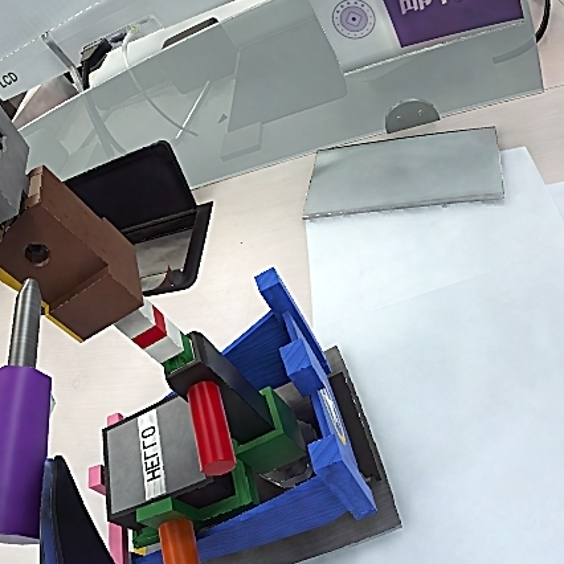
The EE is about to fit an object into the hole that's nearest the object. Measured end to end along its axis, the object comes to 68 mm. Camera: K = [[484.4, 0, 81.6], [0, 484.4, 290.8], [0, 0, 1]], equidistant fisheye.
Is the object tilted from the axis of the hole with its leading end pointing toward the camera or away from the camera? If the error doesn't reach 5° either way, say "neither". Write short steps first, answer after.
Leading end at x=30, y=282
50 mm back along its center line: x=12, y=460
If it were straight, that would be at x=17, y=443
The difference has a component of 20.3 px away from the camera
At about 2.22 px/mm, that's 20.3 / 2.22 = 9.1 mm
Its back end leans asin(9.1 / 50) = 10° that way, so its leading end points toward the camera
Answer: toward

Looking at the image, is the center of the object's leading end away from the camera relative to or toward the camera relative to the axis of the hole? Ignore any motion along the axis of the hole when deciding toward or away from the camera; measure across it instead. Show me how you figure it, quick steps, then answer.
Leading end at x=30, y=282, hole at x=36, y=254
Gap along the axis ≈ 18.1 mm
Pushed straight in, it lands at x=34, y=242
Its miss has a component of 11.8 px toward the camera
Scale that way ≈ 2.61 px/mm
Offset = 11.8 / 2.61 = 4.5 mm
Answer: toward

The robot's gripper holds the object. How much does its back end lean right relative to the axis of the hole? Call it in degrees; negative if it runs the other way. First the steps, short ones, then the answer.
Leading end at x=30, y=282
50 mm back along its center line: x=12, y=460
If it were straight, that would be at x=17, y=443
The difference has a component of 4.4 px left
At about 4.71 px/mm, that's 4.4 / 4.71 = 0.9 mm
Its back end leans asin(0.9 / 50) = 1° that way, so its leading end points right
Answer: -1
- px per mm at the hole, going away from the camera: 2.6
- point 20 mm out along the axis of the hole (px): x=32, y=299
